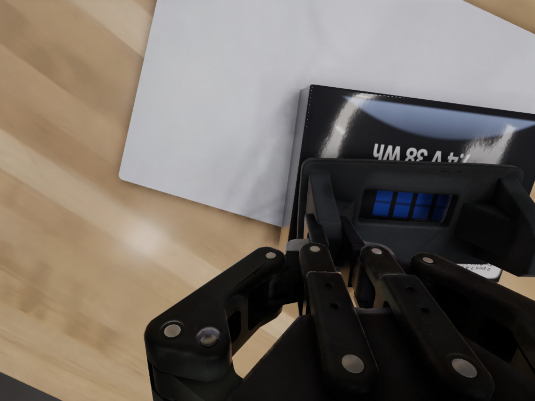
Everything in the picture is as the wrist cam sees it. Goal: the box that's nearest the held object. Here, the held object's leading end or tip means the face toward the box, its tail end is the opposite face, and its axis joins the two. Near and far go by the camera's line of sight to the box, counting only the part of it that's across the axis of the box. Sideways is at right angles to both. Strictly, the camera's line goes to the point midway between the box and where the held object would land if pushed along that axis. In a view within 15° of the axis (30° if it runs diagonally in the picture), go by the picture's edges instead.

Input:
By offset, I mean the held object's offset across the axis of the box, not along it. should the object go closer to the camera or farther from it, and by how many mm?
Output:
farther from the camera, 14 mm
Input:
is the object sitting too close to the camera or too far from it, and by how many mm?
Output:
too close to the camera, 14 mm
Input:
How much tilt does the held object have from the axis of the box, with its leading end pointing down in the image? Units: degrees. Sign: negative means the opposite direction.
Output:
-8
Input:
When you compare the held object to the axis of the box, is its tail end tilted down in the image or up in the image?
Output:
Down
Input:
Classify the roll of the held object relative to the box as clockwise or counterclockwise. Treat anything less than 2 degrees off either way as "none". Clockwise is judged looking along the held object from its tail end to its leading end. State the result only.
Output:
Counterclockwise
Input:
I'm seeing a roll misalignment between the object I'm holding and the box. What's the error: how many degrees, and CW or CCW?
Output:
5° CCW
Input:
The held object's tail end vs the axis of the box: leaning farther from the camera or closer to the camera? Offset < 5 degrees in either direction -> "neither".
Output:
neither
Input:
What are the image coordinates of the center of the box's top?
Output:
(417, 195)
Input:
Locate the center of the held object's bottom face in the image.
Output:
(399, 209)
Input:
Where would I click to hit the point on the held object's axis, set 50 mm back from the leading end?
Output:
(438, 248)
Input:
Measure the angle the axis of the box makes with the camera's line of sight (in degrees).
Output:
34 degrees
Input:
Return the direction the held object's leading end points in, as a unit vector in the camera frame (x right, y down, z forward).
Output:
[0.01, -0.37, 0.93]
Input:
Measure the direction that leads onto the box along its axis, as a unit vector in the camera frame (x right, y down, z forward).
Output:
[-0.08, -0.27, 0.96]
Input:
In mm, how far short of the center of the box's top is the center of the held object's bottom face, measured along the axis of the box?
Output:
11 mm
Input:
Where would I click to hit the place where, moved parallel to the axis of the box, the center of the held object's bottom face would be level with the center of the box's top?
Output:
(391, 204)
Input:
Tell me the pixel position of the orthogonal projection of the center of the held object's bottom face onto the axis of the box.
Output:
(426, 200)
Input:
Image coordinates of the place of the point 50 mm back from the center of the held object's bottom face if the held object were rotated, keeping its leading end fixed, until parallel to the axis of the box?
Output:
(449, 238)
